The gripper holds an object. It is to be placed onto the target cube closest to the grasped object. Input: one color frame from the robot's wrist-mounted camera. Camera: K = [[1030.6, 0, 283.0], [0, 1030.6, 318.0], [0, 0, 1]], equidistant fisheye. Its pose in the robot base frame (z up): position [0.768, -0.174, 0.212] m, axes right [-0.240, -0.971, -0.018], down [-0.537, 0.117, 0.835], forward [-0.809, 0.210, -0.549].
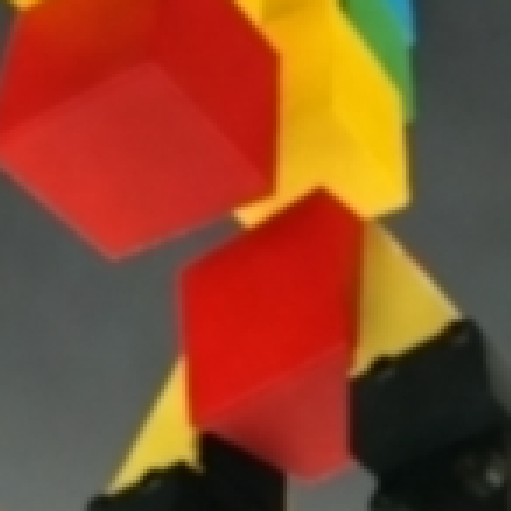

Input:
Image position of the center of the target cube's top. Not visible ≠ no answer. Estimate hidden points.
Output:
(300, 185)
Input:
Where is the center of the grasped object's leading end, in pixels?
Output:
(303, 266)
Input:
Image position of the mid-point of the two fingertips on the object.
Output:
(324, 304)
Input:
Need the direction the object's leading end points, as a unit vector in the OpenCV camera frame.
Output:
[-0.10, -0.82, 0.57]
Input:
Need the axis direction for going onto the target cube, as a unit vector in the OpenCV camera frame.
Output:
[0.02, -0.84, 0.55]
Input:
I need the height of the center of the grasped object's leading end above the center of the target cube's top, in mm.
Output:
21 mm
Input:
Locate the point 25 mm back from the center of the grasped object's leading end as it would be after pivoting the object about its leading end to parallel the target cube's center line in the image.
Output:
(302, 399)
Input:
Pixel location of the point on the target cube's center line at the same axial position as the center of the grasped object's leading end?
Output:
(299, 281)
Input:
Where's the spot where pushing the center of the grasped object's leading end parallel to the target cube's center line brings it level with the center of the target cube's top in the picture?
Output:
(304, 170)
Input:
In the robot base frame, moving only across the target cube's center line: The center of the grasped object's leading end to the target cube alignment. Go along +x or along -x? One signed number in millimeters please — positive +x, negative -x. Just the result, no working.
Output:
-4
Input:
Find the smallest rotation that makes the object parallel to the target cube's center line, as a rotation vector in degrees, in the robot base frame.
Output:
[-7, 0, 0]
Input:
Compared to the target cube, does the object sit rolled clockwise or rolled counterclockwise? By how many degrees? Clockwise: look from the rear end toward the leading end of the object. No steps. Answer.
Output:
counterclockwise, 8°
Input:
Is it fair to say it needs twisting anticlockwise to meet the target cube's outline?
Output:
No
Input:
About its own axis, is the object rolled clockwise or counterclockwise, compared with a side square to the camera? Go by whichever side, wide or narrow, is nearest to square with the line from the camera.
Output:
counterclockwise
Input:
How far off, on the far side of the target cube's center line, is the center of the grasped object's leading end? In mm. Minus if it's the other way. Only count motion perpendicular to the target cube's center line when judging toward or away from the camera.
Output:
-4
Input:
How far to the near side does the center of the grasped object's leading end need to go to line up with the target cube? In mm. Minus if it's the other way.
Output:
-4
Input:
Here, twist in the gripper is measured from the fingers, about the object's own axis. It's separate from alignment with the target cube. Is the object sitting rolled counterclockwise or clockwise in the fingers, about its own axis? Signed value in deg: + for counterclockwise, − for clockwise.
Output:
0
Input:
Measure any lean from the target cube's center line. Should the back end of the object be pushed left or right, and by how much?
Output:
Left, 7°
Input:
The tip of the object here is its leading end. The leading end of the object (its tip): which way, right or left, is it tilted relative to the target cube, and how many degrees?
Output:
Left, 7°
